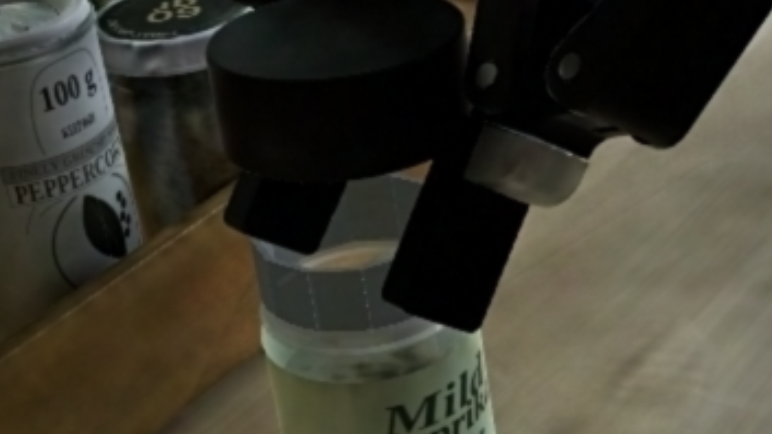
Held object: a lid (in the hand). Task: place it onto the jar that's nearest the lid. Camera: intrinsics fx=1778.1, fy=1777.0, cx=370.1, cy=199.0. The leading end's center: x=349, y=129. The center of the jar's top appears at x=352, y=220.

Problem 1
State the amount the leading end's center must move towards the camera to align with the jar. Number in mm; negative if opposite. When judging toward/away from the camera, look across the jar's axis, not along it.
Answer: -22.7
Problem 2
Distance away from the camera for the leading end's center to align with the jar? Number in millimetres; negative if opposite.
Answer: +22.7
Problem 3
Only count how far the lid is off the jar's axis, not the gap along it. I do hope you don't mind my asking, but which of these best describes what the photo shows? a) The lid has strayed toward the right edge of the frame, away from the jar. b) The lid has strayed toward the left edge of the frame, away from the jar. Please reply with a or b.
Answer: a
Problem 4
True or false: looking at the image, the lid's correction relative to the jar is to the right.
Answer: False
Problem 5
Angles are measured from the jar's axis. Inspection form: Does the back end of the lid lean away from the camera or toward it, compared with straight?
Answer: The back end leans 2° away from the camera.
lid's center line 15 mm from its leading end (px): x=338, y=55
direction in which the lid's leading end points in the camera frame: [0.13, 0.90, 0.43]
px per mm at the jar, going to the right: 4.8
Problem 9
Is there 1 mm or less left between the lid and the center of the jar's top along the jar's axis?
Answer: no
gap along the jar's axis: 31.4 mm
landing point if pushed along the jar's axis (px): x=372, y=271
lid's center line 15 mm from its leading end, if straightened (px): x=337, y=56
